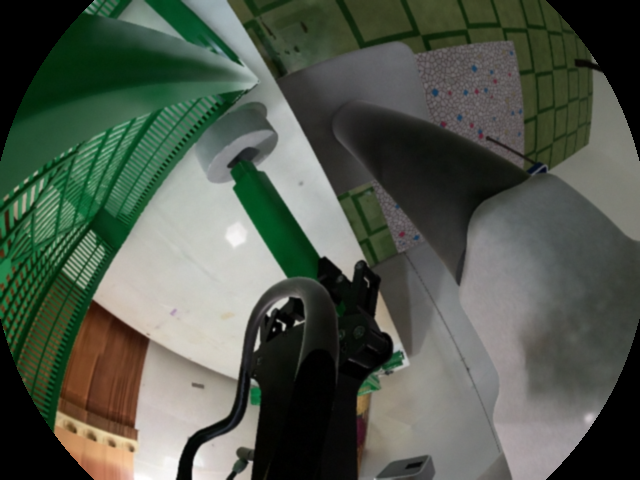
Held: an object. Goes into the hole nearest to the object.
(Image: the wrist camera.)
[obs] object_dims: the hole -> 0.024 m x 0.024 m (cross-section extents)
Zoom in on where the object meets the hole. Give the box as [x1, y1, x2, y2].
[160, 120, 310, 270]
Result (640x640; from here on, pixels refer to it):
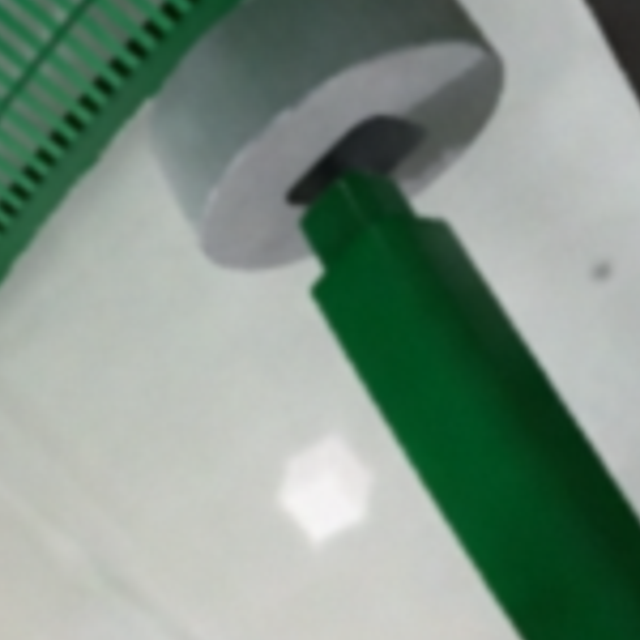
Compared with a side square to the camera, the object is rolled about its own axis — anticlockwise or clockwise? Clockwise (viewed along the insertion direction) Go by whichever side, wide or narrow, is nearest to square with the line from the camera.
Anticlockwise
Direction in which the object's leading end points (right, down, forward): [-0.55, -0.84, 0.03]
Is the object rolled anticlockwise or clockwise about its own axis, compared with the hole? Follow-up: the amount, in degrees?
Anticlockwise, 3°
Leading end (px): [345, 200]
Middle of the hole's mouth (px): [358, 164]
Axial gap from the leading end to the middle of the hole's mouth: 2.0 mm
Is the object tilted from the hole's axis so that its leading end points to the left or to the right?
Right
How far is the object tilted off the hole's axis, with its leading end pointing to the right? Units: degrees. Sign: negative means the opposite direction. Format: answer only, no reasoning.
2
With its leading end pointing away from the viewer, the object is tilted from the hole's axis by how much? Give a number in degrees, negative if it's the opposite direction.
5
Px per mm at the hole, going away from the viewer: 2.2
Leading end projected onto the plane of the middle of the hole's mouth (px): [340, 192]
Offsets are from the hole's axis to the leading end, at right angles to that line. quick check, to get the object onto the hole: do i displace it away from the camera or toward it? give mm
toward the camera, 6.2 mm
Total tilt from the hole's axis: 5°
